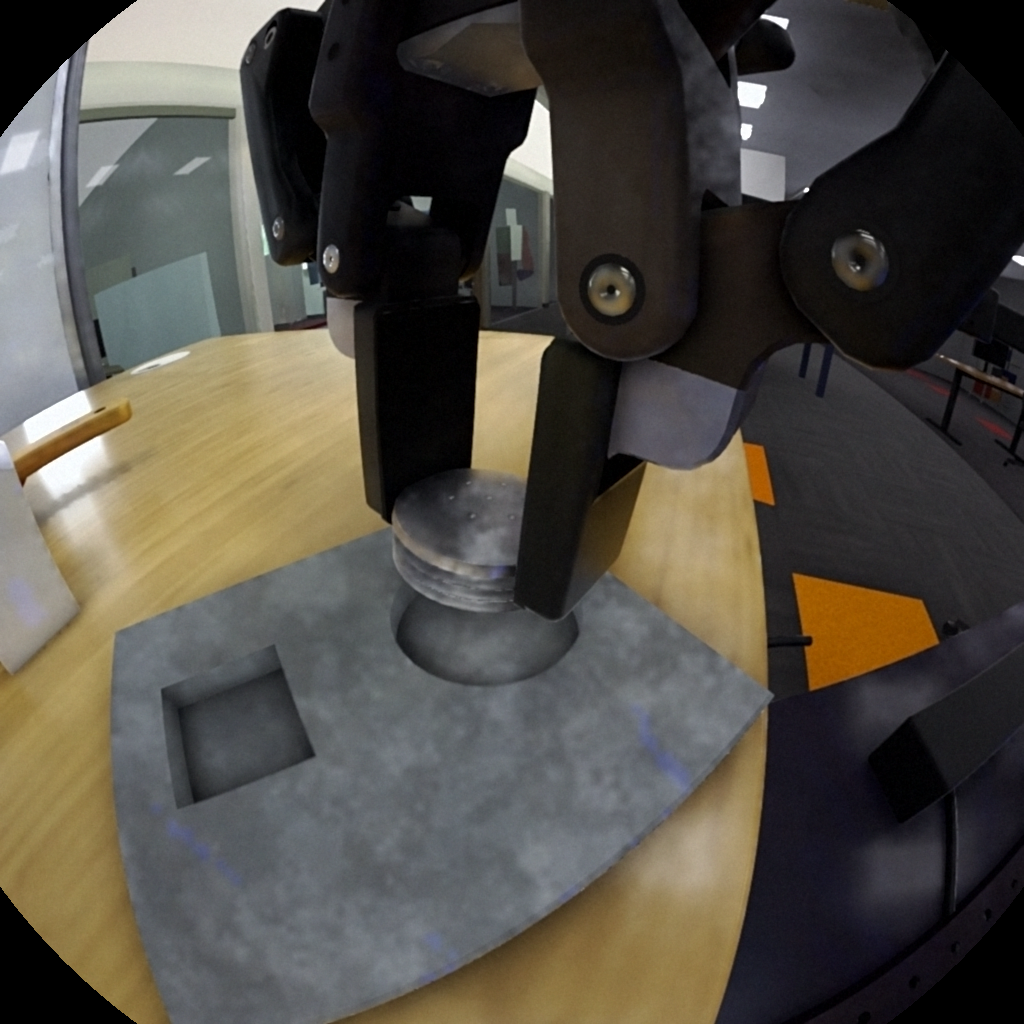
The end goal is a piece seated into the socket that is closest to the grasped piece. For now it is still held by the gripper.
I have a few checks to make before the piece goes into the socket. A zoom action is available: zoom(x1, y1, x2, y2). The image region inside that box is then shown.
zoom(270, 460, 630, 820)
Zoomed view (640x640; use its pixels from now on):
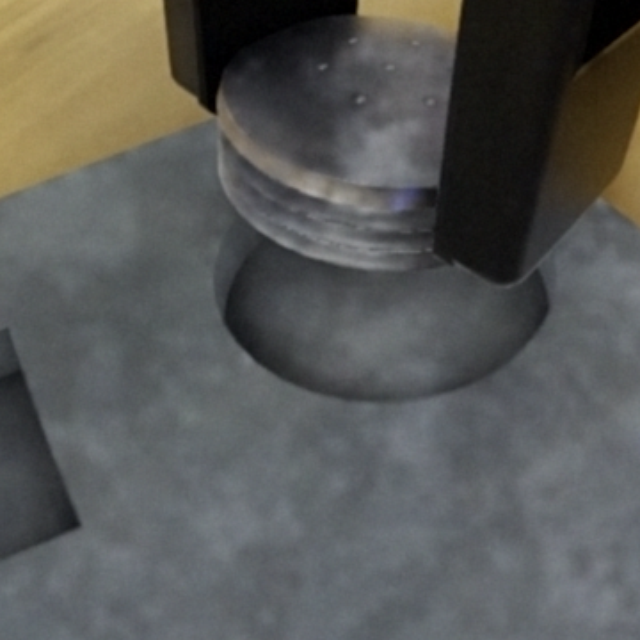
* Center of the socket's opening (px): (384, 260)
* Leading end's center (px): (376, 161)
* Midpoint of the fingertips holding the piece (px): (393, 131)
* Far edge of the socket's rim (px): (379, 154)
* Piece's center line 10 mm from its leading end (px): (388, 73)
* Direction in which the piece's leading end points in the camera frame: [-0.14, 0.85, 0.51]
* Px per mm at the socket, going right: 9.5
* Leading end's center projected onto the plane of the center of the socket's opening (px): (380, 247)
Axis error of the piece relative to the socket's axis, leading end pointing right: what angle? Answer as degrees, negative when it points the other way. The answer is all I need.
-8
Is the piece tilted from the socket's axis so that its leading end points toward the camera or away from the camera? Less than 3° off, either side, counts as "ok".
ok
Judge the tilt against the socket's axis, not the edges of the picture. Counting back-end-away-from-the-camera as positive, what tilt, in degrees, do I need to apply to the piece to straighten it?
-2 degrees
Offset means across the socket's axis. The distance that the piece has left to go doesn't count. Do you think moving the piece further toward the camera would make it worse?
No
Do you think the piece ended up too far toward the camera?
No
